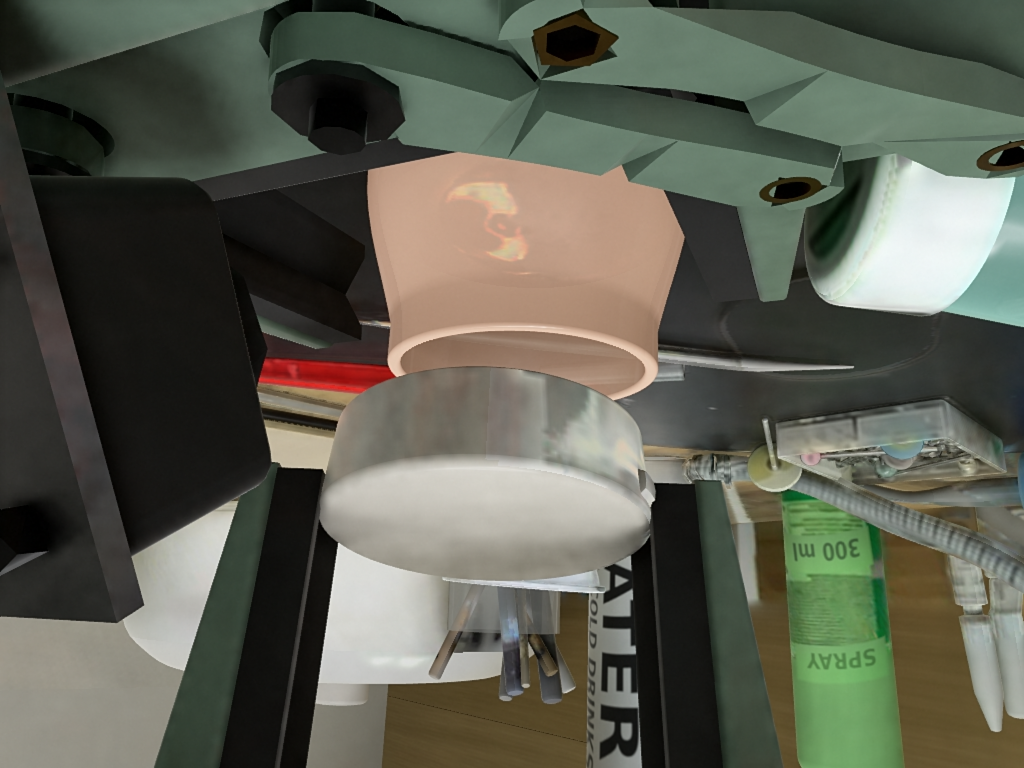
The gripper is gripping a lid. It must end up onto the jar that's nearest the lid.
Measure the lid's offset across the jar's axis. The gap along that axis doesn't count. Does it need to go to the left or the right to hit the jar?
right
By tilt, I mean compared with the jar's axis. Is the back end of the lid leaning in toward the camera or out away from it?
toward
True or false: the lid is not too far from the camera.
False
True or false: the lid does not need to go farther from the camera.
True
